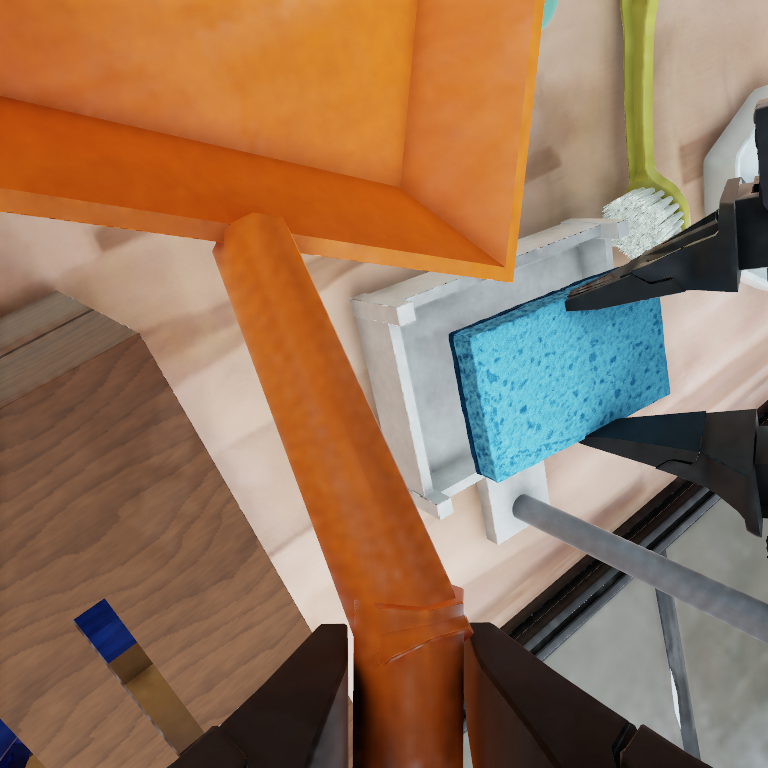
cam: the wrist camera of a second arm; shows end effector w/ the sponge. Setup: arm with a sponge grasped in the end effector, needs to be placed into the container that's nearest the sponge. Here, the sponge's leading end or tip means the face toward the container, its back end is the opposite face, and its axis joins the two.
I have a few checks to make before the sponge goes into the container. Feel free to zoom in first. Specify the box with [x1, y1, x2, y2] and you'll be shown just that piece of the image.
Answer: [270, 150, 710, 590]
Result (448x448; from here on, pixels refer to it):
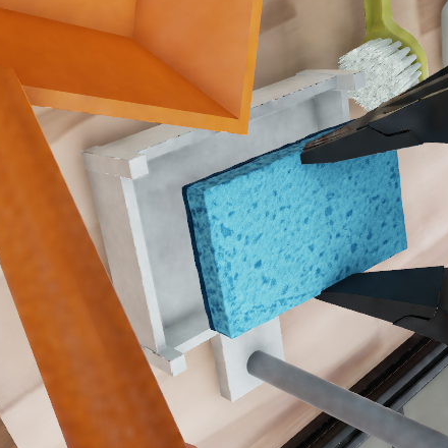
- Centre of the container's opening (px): (257, 213)
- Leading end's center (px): (290, 217)
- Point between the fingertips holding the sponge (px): (302, 219)
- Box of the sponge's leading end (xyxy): [176, 111, 382, 331]
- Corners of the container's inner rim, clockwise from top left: (128, 166), (340, 84), (355, 248), (166, 353)
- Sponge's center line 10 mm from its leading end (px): (306, 220)
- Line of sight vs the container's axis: 46°
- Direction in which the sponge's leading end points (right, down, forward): [-0.48, -0.17, 0.86]
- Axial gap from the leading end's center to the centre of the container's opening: 24 mm
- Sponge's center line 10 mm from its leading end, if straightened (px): (308, 221)
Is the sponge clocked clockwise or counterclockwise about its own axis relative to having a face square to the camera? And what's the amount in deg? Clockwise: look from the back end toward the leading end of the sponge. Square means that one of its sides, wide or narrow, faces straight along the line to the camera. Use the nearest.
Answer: 29° counterclockwise
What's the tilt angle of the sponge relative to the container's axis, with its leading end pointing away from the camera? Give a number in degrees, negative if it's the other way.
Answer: 5
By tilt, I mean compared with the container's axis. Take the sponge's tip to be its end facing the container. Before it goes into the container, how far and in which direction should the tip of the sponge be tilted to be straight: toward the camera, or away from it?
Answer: 5° toward the camera
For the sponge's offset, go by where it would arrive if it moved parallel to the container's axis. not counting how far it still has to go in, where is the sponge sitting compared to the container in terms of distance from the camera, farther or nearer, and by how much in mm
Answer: nearer, 5 mm
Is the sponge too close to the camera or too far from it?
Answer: Too close
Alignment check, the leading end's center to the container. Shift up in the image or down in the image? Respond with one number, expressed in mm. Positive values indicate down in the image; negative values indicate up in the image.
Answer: 1
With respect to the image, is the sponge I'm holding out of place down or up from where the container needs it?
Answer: up
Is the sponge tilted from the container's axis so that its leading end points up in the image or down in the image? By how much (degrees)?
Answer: 1° down
